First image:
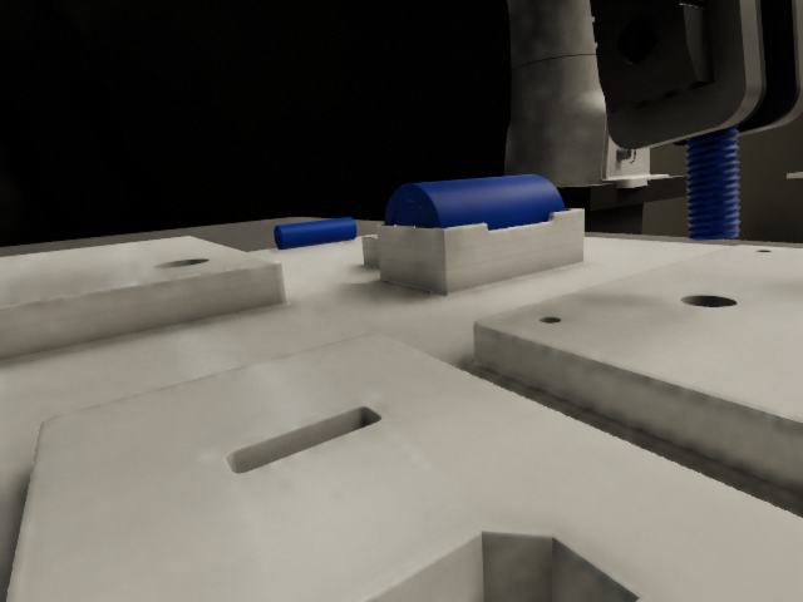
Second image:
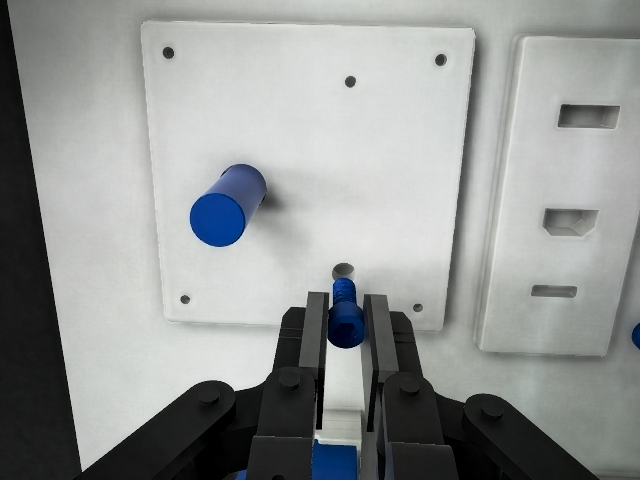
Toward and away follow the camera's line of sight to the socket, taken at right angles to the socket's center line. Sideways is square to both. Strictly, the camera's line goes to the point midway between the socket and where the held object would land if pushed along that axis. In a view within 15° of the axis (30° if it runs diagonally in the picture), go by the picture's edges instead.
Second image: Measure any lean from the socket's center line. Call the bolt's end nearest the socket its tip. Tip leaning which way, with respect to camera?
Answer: Toward the camera.

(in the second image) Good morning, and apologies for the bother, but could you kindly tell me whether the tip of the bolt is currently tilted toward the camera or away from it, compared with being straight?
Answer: Toward

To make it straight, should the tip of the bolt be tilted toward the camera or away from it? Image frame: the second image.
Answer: The tip should be tilted 5° away from the camera.
